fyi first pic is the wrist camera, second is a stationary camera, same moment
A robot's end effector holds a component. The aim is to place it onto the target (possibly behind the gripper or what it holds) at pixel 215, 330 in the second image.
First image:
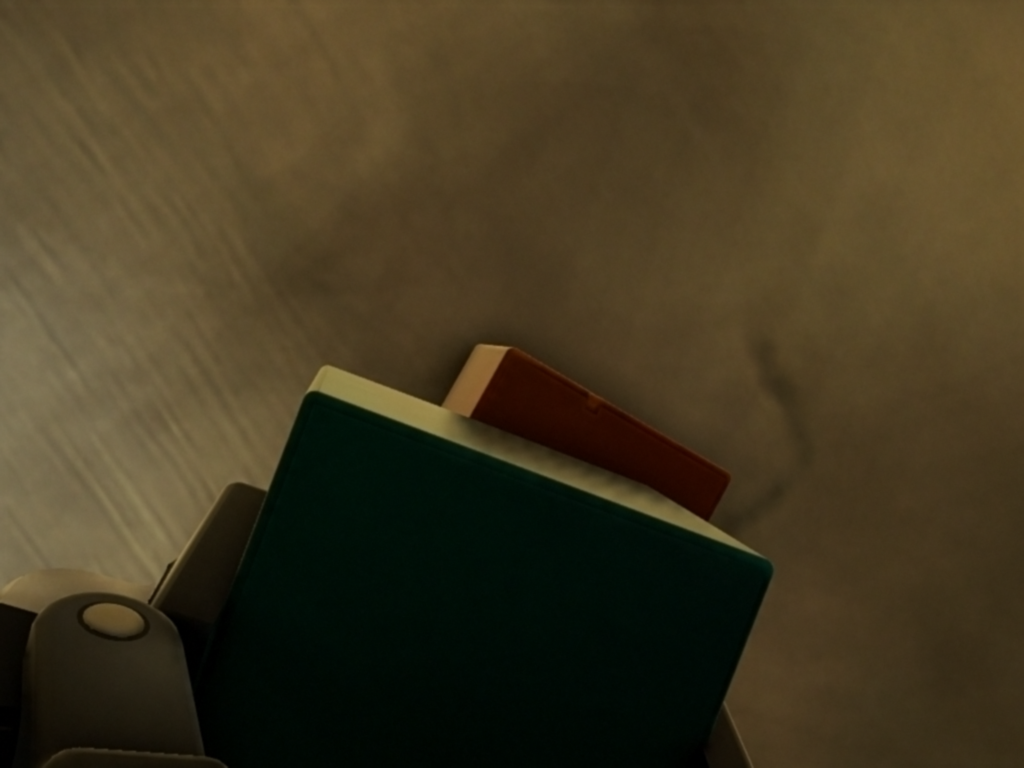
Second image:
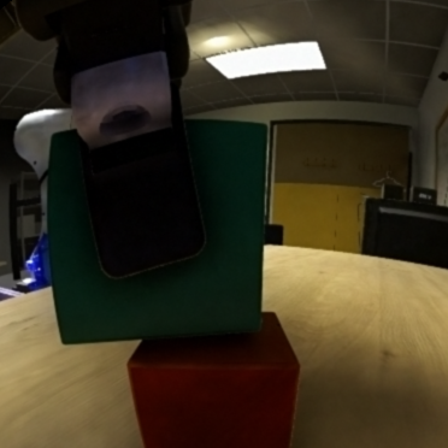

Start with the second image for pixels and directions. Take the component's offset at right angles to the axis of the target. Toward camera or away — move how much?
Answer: 15.1 mm toward the camera.
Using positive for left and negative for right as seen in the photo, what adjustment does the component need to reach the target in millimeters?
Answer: -14.7 mm
